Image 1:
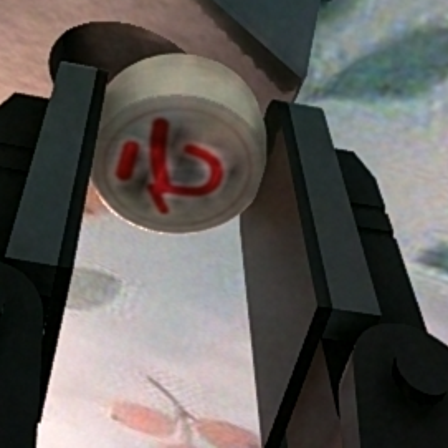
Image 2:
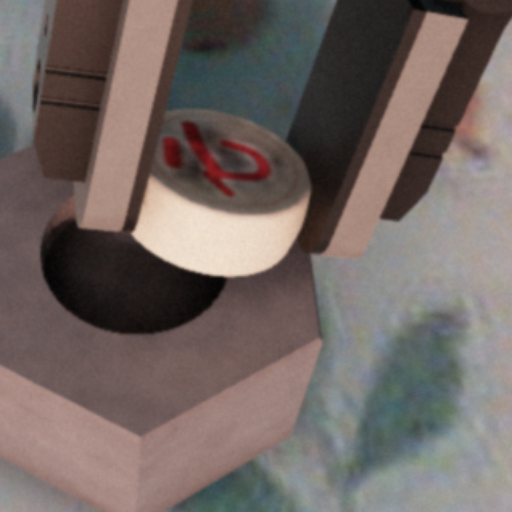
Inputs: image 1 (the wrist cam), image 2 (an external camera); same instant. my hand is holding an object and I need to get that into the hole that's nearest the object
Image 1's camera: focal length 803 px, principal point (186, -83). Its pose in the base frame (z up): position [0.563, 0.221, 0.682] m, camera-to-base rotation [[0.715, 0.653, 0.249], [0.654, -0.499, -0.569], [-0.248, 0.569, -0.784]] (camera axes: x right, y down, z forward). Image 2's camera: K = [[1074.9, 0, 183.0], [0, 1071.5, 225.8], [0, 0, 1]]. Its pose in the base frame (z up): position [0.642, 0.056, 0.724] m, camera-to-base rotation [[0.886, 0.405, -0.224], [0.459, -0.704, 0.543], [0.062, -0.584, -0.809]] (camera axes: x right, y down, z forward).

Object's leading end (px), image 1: (177, 121)
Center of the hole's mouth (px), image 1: (127, 85)
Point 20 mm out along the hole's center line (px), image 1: (82, 193)
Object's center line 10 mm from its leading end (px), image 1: (177, 168)
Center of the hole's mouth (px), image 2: (136, 251)
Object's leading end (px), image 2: (203, 218)
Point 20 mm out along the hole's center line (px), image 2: (140, 160)
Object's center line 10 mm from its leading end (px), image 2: (223, 159)
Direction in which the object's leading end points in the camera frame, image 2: [-0.24, 0.77, 0.60]
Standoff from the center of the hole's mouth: 5.0 mm
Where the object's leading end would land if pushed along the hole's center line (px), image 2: (201, 239)
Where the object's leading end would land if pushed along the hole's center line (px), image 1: (186, 96)
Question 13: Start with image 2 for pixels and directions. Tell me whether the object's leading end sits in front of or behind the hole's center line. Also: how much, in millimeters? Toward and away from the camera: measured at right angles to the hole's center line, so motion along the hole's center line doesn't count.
3.0 mm behind
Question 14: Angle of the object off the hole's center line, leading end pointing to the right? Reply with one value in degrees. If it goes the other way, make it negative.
-9
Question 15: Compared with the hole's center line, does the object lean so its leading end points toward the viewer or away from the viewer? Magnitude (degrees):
17 degrees toward
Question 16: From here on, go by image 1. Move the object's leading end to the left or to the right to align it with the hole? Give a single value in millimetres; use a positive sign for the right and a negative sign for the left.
-9.0
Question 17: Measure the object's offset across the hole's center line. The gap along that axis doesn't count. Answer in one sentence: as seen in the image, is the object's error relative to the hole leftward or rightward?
Its error is rightward.
